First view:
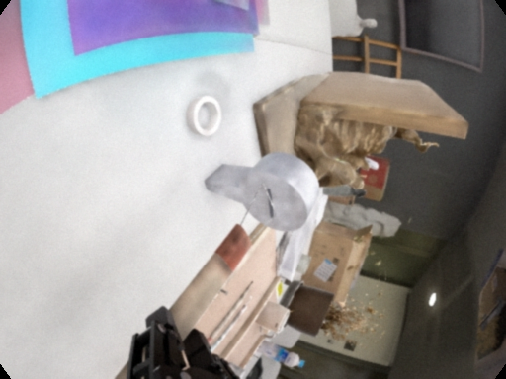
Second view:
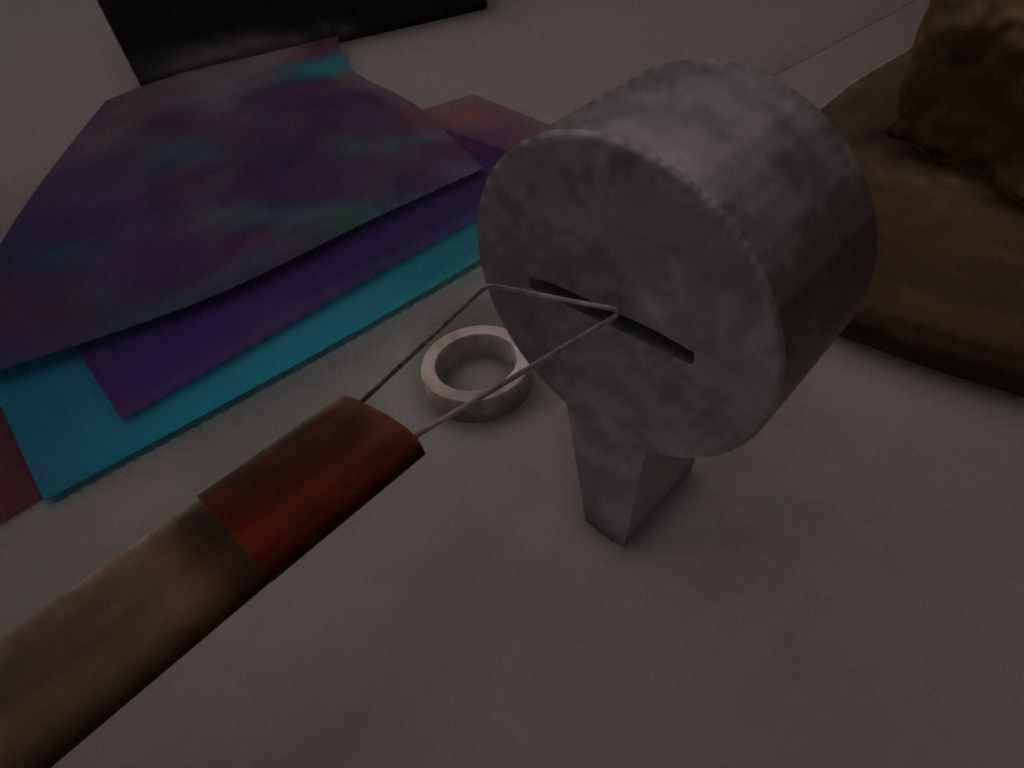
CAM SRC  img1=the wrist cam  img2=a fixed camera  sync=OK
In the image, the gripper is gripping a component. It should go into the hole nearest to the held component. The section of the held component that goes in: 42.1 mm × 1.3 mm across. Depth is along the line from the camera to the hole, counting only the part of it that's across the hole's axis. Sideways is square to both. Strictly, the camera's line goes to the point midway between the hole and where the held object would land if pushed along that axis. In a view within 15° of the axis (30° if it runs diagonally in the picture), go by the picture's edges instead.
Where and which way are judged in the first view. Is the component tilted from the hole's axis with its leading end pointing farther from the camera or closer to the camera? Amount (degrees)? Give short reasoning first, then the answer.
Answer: If it were straight, the component would be seen about 51° from end-on
It's seen about 51° from end-on
Its tail end leans 51 - 51 = 0°
Final answer: 0 degrees
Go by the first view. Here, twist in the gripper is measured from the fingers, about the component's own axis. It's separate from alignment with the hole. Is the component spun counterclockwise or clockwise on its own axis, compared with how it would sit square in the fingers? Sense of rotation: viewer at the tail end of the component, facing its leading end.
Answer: Clockwise
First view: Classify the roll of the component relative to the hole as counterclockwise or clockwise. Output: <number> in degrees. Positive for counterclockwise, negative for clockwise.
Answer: 14
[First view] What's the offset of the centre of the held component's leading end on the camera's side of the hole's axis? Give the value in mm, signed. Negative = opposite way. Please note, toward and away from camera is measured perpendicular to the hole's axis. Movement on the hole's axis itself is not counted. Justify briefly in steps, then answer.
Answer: The first view: leading end at [270, 199], hole at [270, 204]
The second view: leading end at [550, 294], hole at [604, 315]
Let g be the gap along the axis, d the offset away from the first view's camera, and s the offset to the right in the first view
s ≈ -3.9 mm
In the first view it looks -4.4 mm out along the axis: 0.79 g + 0.62 d + 0.01 s = -4.4
In the second view it looks -11.4 mm across the axis (down is positive): 0.99 d - 0.11 s = -11.4
Solving: g = 3.9 mm, d = -11.9 mm
Final answer: 11.9
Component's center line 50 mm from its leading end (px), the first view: [243, 235]
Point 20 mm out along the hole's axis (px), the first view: [261, 217]
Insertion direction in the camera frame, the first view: [0.51, -0.60, 0.62]
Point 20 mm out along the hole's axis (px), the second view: [545, 364]
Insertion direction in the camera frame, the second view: [0.68, -0.57, 0.46]
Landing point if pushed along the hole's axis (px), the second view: [561, 286]
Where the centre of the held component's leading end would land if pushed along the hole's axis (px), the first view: [271, 196]
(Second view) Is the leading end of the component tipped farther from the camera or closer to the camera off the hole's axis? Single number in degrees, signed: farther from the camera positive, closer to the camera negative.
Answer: 1
